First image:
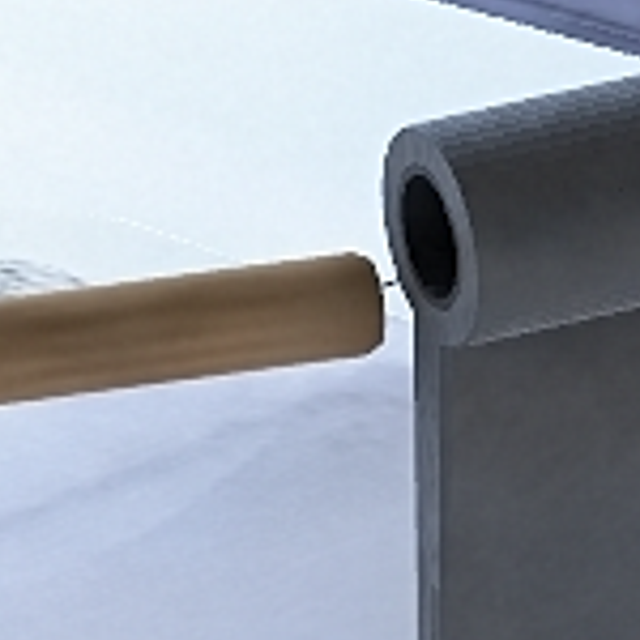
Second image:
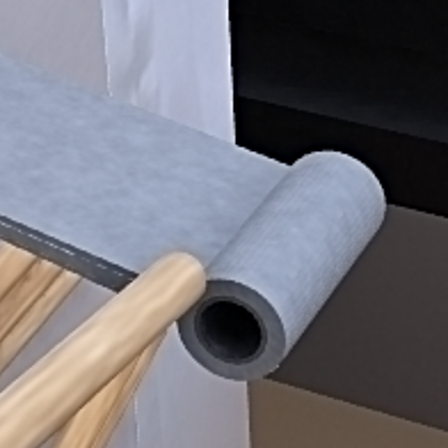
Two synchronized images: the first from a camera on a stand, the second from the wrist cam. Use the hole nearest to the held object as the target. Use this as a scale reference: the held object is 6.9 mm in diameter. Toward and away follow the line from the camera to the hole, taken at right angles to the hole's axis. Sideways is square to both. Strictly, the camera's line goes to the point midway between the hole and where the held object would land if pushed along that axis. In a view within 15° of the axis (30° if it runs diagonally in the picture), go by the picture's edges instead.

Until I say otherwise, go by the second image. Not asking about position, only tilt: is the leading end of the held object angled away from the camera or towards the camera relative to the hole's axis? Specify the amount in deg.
Away, 9°
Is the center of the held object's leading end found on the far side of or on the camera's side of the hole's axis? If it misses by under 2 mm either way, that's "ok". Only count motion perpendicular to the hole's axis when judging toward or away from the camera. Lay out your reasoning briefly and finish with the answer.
The second image: leading end at [183, 275], hole at [230, 330]
The first image: leading end at [375, 301], hole at [429, 237]
Let g be the gap along the axis, d the offset away from the second image's camera, and s the offset to the right in the second image
s ≈ -8.9 mm
In the second image it looks -1.9 mm out along the axis: 0.6 g + 0.8 d + 0.02 s = -1.9
In the first image it looks 4.4 mm out along the axis: 0.93 g - 0.24 d - 0.29 s = 4.4
Solving: g = 1.2 mm, d = -3.0 mm
=> Camera's side
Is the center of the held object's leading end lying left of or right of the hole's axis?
Left
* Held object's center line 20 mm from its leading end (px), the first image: [80, 341]
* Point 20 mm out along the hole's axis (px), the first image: [147, 299]
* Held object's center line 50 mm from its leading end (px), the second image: [17, 422]
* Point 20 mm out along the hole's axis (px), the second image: [167, 409]
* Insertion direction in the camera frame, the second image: [0.52, -0.45, 0.73]
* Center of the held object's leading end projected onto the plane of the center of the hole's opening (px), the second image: [186, 271]
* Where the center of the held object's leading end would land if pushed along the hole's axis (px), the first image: [391, 298]
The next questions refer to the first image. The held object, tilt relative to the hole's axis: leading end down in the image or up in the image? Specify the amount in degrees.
Down, 5°
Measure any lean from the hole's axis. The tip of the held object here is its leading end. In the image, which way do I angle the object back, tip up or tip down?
Tip up
